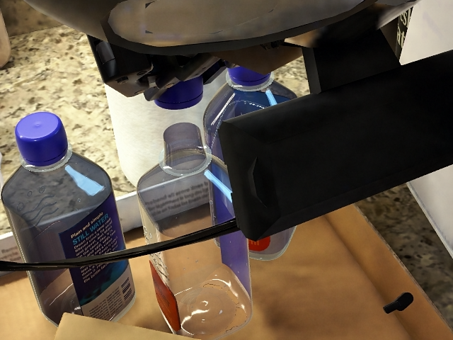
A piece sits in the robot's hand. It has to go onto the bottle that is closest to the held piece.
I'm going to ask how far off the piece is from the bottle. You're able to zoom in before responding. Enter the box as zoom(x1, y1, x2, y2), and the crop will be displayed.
zoom(120, 80, 240, 200)
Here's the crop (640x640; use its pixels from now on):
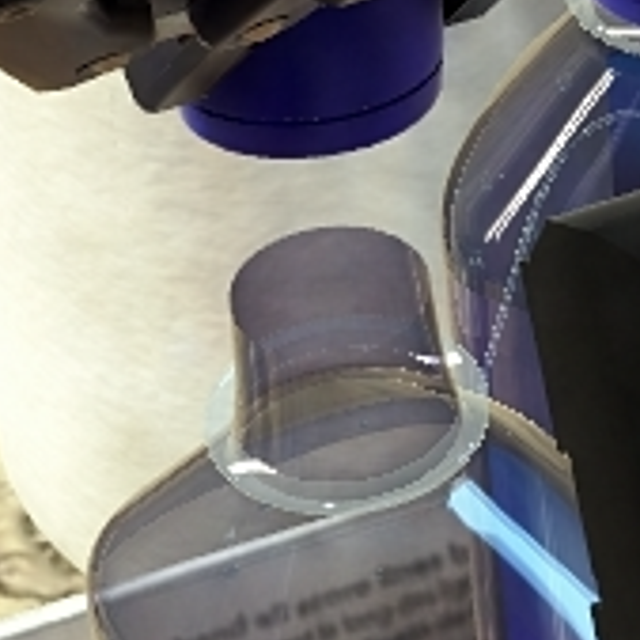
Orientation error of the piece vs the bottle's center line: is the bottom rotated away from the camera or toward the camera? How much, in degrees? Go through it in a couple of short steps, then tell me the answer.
Bottom at (310, 99)
10 mm back along its center line: (301, 17)
If it were straight, that would be at (301, 26)
The difference has a component of 10.6 px away from the camera
At about 5.57 px/mm, that's 10.6 / 5.57 = 1.9 mm
Its top leans asin(1.9 / 10) = 11° that way, so its bottom points toward the camera
=> Toward, 11 deg
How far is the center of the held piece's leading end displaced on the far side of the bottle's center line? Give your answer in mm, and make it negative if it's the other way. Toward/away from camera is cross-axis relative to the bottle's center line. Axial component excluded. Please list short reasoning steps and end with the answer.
Bottom at (310, 99), bottle at (329, 290)
Gap along the axis ≈ 24.7 mm
Pushed straight on, it lands at (333, 271)
Its miss has a component of 18.5 px away from the camera
Scale that way ≈ 5.71 px/mm
Offset = 18.5 / 5.71 = 3.2 mm
=> +3.2
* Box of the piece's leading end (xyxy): [178, 39, 443, 162]
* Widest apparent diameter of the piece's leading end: 265 px
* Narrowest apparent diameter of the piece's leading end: 120 px
